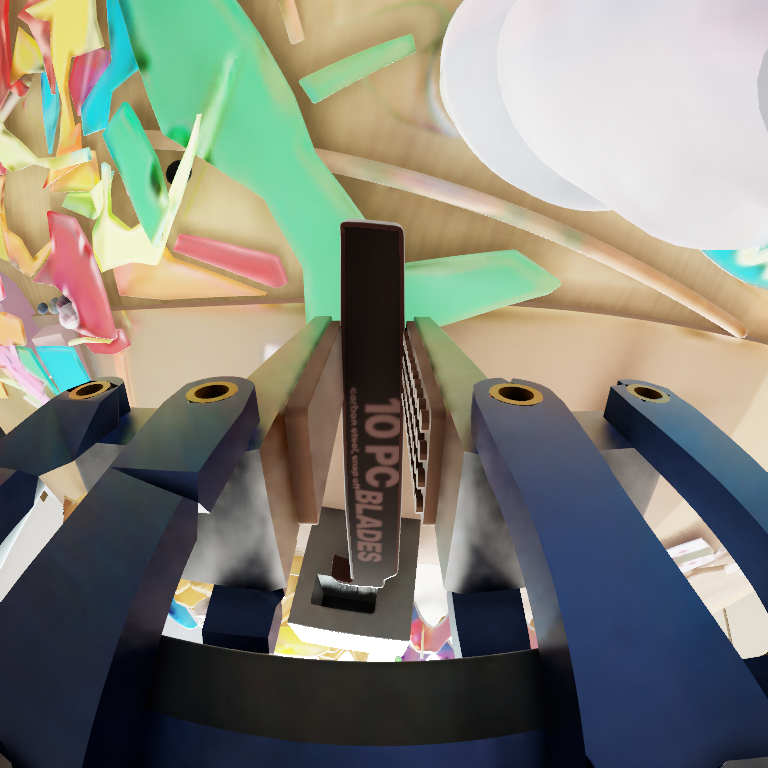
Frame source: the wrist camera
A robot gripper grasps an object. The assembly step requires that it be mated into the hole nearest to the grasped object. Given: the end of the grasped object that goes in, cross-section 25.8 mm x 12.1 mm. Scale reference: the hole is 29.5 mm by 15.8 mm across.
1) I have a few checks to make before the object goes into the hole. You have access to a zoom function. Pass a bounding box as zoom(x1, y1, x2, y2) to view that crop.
zoom(230, 390, 510, 670)
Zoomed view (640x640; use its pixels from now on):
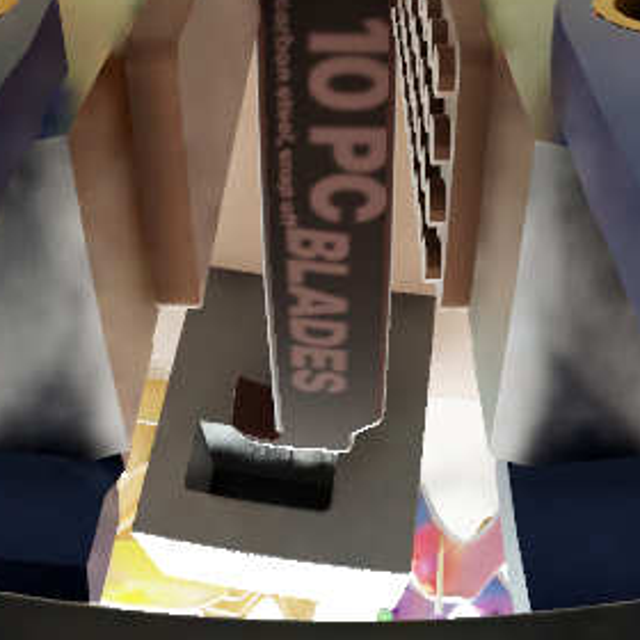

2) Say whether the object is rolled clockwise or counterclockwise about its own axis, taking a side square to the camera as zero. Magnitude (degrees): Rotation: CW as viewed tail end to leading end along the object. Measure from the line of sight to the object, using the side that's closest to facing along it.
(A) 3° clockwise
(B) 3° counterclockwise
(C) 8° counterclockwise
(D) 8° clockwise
A

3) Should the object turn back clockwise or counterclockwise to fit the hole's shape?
clockwise

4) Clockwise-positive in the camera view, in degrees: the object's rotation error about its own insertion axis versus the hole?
-6°

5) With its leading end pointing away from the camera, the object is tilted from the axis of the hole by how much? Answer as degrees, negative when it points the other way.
-14

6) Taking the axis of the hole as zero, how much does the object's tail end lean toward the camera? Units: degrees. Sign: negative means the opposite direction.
-14
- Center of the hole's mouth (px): (261, 466)
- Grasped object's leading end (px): (309, 427)
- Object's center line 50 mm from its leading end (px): (304, 227)
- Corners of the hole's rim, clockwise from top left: (198, 420), (339, 441), (329, 513), (182, 489)
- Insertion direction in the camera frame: [-0.04, 0.75, 0.67]
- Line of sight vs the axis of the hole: 18°
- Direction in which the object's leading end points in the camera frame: [-0.02, 0.89, 0.46]
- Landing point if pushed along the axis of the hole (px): (310, 466)
